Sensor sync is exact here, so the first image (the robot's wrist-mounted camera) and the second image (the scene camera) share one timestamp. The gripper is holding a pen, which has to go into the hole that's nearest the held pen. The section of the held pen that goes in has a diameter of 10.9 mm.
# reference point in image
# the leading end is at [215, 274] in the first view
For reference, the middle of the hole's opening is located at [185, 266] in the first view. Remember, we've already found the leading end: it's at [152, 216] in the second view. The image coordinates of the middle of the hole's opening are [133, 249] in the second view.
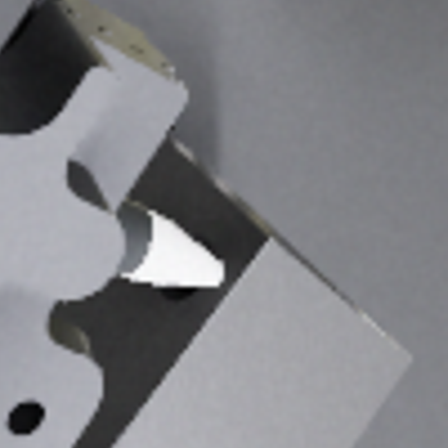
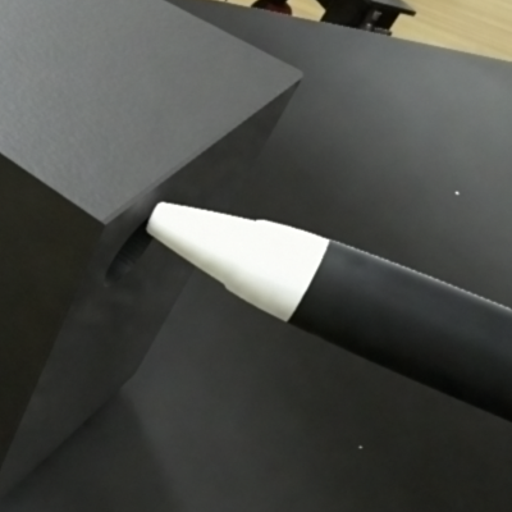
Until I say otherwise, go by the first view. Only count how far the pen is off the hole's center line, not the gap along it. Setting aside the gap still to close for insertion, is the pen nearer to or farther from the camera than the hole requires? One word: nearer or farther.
nearer
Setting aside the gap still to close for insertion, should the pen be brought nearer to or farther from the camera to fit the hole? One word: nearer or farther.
farther
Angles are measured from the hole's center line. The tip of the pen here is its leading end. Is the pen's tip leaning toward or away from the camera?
It's leaning away from the camera.
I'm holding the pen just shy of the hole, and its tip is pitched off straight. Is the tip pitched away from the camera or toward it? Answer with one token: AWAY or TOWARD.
AWAY
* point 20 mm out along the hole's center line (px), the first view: [108, 204]
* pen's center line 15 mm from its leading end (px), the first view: [147, 246]
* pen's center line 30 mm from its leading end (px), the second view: [418, 327]
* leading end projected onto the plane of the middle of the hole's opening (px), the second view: [143, 210]
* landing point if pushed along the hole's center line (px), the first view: [221, 278]
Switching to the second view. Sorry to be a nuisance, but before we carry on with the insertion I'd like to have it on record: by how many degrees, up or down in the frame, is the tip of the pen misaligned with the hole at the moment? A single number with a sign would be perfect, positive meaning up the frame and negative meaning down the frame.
-11°
